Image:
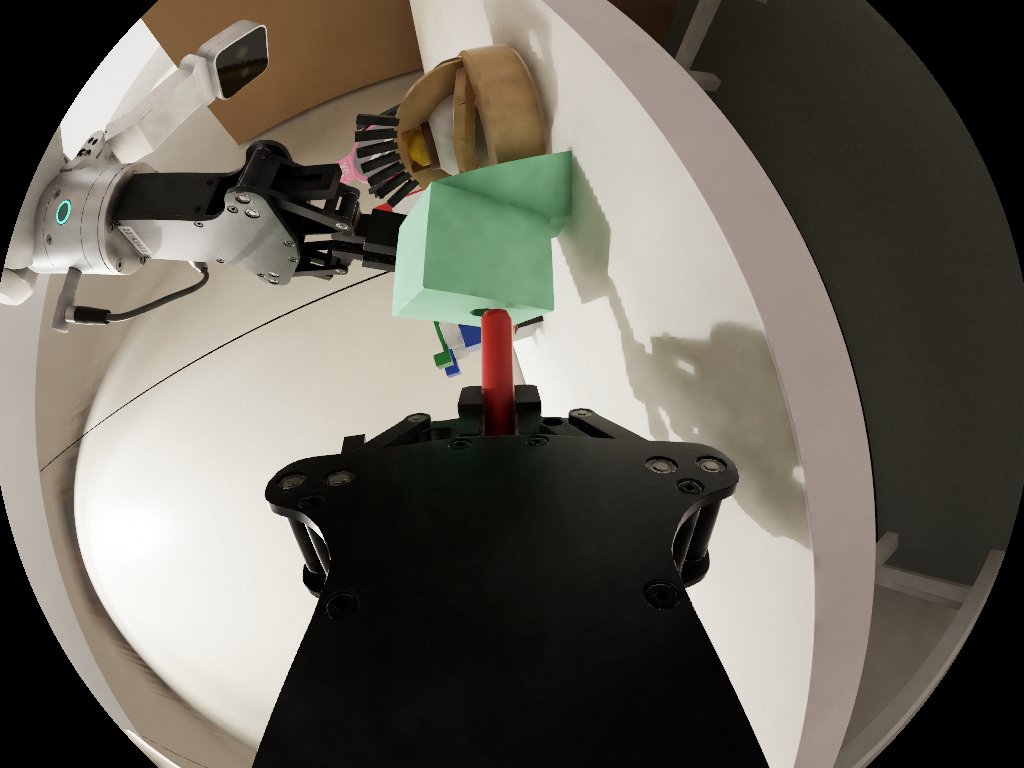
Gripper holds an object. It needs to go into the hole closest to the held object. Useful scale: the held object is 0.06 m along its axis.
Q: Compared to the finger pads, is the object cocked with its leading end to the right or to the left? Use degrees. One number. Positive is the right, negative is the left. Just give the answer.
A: 1
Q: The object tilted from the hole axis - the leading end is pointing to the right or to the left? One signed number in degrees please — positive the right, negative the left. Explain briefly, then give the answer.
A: Leading end at (496, 311)
30 mm back along its center line: (498, 400)
If it were straight, that would be at (496, 400)
The difference has a component of 1.5 px to the right
At about 3.05 px/mm, that's 1.5 / 3.05 = 0.5 mm
Its back end leans asin(0.5 / 30) = 1° that way, so its leading end points to the left
Answer: -1
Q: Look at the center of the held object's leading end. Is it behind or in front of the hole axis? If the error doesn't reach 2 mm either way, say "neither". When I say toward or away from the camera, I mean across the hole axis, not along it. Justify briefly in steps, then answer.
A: Leading end at (496, 311), hole at (484, 312)
Gap along the axis ≈ 2.2 mm
Pushed straight in, it lands at (496, 305)
Its miss has a component of 7.3 px toward the viewer
Scale that way ≈ 0.8 px/mm
Offset = 7.3 / 0.8 = 9.1 mm
Answer: In front
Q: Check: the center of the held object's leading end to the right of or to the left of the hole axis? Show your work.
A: Leading end at (496, 311), hole at (484, 312)
Gap along the axis ≈ 2.2 mm
Pushed straight in, it lands at (496, 305)
Its miss has a component of 11.6 px to the right
Scale that way ≈ 2.83 px/mm
Offset = 11.6 / 2.83 = 4.1 mm
Answer: Right
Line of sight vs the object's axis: 73°
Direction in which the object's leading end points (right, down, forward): [-0.03, -1.00, 0.10]
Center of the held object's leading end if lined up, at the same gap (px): (484, 318)
